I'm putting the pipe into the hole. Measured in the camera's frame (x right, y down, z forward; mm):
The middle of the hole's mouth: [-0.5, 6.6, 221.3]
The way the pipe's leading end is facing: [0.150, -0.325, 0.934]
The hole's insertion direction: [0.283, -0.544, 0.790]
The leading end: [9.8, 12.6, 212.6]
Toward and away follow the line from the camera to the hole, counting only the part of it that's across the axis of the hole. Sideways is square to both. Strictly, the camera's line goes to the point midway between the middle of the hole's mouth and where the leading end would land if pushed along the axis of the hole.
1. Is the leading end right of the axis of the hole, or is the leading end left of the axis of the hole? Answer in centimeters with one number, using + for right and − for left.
1.23

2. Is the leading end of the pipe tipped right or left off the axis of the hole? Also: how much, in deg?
Left, 2 degrees

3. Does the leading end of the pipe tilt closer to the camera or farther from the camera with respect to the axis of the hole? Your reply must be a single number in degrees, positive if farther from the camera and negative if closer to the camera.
17
